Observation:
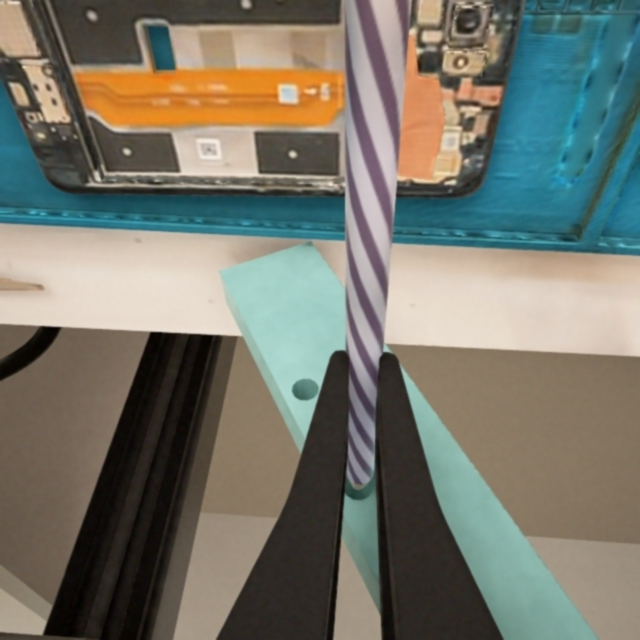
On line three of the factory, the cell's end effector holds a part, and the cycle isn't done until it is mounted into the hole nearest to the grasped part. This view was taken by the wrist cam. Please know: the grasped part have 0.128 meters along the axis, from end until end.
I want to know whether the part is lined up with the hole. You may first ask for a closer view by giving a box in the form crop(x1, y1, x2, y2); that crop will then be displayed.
crop(300, 410, 420, 530)
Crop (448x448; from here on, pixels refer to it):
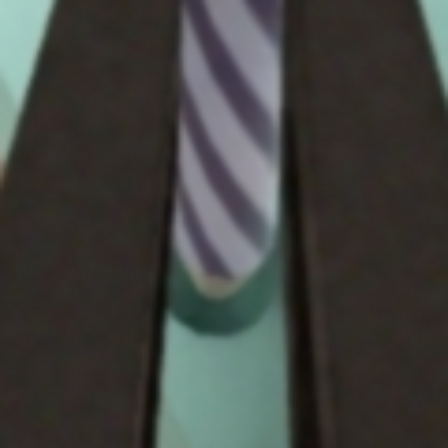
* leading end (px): (217, 281)
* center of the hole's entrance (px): (216, 281)
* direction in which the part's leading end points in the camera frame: [0.04, 0.66, 0.75]

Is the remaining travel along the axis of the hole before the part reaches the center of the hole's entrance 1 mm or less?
no
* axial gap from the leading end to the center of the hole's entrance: 4.0 mm
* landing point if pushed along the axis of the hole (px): (216, 304)
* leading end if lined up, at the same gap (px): (217, 258)

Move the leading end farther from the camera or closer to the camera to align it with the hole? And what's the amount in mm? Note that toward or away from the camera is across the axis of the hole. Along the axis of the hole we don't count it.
1.9 mm farther

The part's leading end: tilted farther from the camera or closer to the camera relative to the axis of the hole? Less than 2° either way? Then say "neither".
neither
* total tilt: 1°
